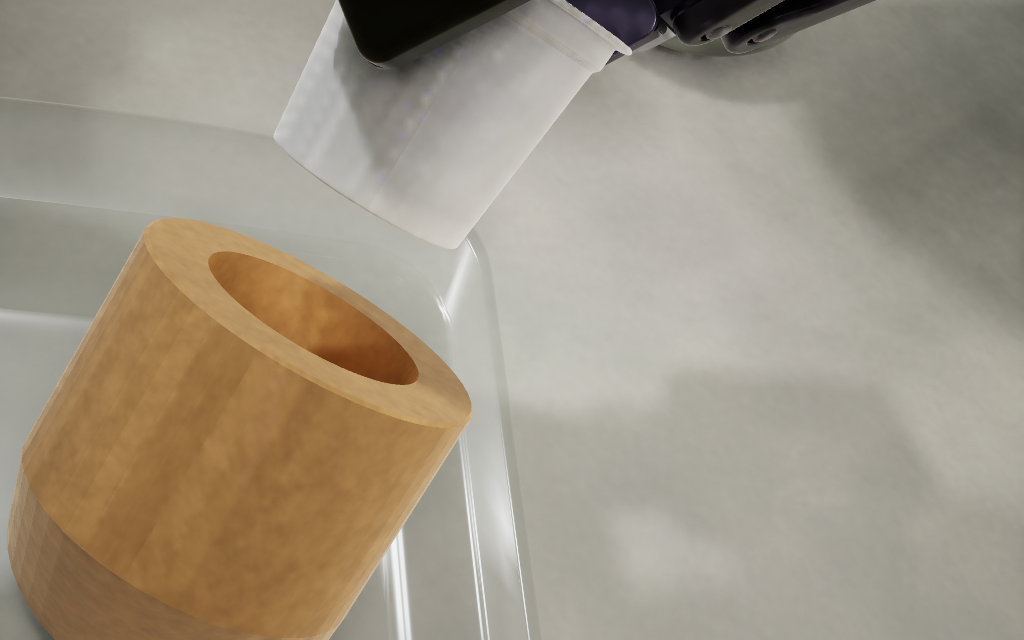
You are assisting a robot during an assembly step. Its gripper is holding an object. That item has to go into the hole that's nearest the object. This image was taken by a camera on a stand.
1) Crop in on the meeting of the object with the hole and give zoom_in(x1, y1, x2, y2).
zoom_in(80, 0, 590, 510)
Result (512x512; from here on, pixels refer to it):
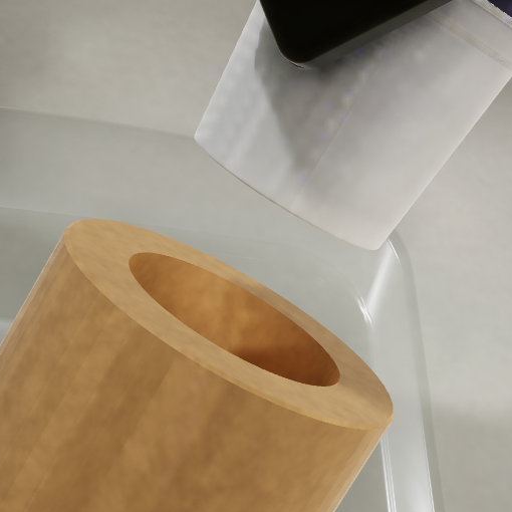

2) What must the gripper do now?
Move the object 4 mm right and 1 mm towards the camera. Then guide it straight in.

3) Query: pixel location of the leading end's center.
(287, 192)

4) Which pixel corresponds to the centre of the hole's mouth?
(236, 317)

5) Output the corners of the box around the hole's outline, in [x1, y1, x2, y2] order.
[128, 252, 339, 386]

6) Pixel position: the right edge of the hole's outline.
(339, 378)

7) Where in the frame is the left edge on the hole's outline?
(131, 256)

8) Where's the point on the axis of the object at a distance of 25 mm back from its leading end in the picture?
(365, 65)

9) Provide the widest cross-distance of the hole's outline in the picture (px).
241 px

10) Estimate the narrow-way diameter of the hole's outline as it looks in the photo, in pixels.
62 px

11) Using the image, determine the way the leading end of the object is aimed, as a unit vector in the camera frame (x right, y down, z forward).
[-0.53, 0.83, 0.16]

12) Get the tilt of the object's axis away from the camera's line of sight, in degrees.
82 deg

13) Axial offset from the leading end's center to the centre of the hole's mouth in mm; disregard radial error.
23 mm

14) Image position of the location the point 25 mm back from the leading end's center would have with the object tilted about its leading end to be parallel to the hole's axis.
(363, 64)

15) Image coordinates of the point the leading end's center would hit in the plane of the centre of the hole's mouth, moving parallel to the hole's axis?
(219, 306)

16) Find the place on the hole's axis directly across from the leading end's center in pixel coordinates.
(305, 203)

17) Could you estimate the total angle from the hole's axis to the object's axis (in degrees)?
1 deg
